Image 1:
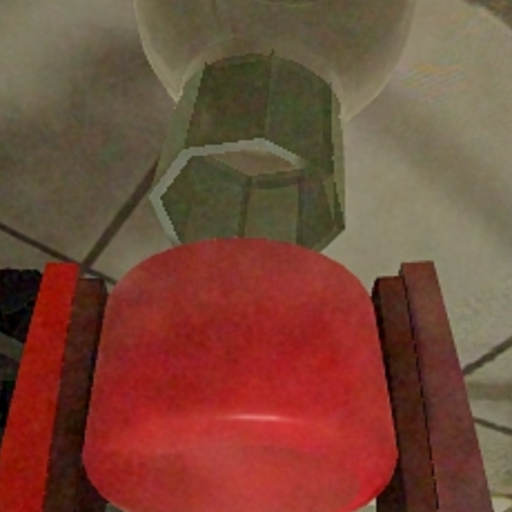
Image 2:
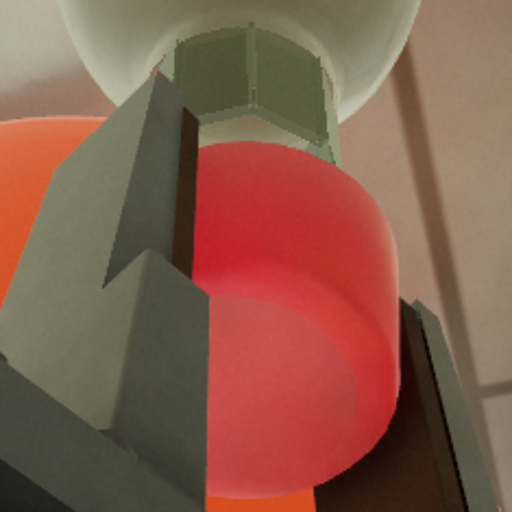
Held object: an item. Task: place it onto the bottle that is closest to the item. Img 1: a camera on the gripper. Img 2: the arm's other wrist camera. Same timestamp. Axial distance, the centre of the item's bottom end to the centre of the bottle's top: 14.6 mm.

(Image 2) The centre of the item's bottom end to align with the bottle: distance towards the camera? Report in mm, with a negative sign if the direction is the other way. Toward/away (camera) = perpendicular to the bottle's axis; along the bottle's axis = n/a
-2
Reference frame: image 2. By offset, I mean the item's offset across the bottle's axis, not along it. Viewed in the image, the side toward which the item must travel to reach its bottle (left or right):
Left
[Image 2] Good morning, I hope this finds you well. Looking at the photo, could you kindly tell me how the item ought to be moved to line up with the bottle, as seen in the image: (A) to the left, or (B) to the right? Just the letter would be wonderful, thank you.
A
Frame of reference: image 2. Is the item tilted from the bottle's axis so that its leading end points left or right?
right
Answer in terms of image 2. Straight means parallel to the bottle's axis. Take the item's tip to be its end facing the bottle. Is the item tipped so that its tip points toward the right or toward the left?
Its tip points toward the right.
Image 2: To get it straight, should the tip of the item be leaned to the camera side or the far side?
Lean it 3° to the camera side.
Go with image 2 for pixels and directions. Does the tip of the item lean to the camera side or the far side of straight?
It leans to the far side, by 3°.
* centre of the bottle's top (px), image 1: (247, 213)
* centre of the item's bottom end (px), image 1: (239, 316)
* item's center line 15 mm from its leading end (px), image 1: (239, 427)
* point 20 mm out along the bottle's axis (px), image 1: (230, 340)
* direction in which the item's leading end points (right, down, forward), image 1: [-0.02, -0.55, 0.84]
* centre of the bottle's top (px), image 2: (239, 195)
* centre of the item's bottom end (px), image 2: (254, 255)
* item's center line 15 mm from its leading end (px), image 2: (241, 341)
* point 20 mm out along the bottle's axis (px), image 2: (239, 303)
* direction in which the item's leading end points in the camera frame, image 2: [0.05, -0.53, 0.85]
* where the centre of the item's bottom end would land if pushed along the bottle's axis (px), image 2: (253, 179)
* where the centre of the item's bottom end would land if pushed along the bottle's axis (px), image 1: (250, 228)
